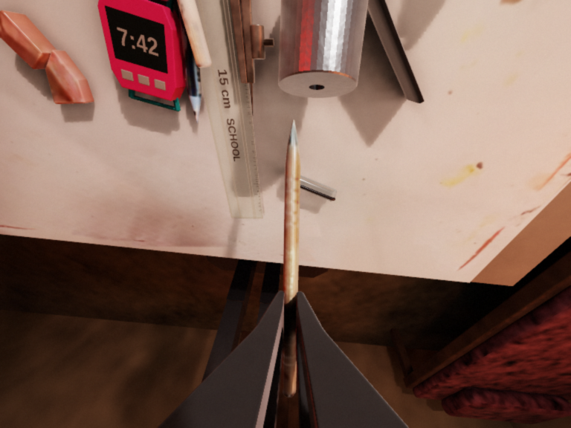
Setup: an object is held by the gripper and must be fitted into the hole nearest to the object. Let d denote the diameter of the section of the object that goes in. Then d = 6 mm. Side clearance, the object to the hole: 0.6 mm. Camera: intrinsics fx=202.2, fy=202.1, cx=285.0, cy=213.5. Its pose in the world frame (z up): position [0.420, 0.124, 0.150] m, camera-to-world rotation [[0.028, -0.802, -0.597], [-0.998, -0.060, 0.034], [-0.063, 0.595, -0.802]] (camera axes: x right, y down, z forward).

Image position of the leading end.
(293, 120)

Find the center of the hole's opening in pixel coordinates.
(316, 87)

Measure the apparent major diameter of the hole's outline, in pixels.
16

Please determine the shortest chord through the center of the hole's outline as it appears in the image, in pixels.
5

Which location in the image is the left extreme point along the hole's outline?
(308, 87)

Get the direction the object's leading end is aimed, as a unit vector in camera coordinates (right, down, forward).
[0.02, -1.00, -0.07]

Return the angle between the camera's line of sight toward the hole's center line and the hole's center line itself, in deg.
74

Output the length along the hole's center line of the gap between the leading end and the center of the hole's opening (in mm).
15.1

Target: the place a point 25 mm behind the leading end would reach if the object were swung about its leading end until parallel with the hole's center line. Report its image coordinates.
(290, 174)

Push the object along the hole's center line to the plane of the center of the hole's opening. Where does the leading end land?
(295, 83)

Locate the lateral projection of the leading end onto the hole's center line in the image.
(313, 122)

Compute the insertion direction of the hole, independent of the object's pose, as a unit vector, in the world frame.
[0.94, 0.00, -0.35]

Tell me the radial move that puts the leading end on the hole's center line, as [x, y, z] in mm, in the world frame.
[-1.5, -9.9, -4.1]

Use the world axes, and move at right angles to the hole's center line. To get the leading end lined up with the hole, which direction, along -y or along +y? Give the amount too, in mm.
9.9 mm -y

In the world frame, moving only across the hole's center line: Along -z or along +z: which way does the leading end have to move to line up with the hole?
-z

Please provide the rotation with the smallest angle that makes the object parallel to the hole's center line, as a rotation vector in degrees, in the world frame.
[-1, -12, -2]

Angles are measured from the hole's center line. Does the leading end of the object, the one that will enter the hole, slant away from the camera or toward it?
away

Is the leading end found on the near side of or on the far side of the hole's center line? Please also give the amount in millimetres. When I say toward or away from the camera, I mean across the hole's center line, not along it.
4.6 mm to the near side

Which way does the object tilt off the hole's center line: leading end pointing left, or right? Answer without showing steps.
Left

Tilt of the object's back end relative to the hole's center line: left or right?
Right
